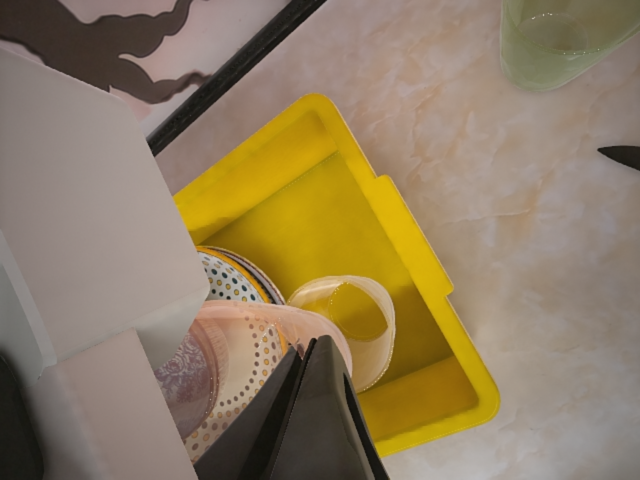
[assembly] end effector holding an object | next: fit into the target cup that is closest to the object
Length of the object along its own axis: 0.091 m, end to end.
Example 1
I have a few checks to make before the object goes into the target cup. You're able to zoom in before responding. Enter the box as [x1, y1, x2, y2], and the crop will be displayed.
[200, 160, 520, 480]
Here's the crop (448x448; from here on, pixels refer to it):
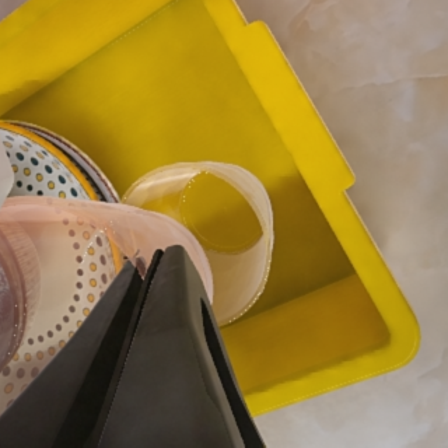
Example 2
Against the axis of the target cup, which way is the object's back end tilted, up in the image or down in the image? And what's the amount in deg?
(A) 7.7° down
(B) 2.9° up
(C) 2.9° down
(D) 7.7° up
D
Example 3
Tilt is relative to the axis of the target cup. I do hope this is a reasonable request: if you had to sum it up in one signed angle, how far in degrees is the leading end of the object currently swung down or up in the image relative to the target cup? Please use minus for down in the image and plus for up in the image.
-7.7°
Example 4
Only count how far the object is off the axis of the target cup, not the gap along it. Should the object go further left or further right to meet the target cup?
right
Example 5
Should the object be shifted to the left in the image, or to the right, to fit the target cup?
It should be shifted to the right.
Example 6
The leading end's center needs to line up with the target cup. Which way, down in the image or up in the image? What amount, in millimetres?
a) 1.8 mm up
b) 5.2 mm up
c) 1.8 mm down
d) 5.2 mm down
b
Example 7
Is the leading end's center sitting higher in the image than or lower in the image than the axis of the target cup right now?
lower
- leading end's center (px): [144, 282]
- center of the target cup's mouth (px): [186, 246]
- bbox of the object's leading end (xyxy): [80, 210, 213, 357]
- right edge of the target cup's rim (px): [266, 255]
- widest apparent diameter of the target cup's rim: 163 px
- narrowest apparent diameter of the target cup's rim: 146 px
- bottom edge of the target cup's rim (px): [186, 325]
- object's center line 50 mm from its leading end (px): [92, 315]
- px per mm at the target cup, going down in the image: 2.0
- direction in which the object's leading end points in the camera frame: [0.31, 0.11, 0.95]
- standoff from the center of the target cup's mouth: 38.9 mm
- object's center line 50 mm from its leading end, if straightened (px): [88, 334]
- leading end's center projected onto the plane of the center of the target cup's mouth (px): [172, 255]
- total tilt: 7.8°
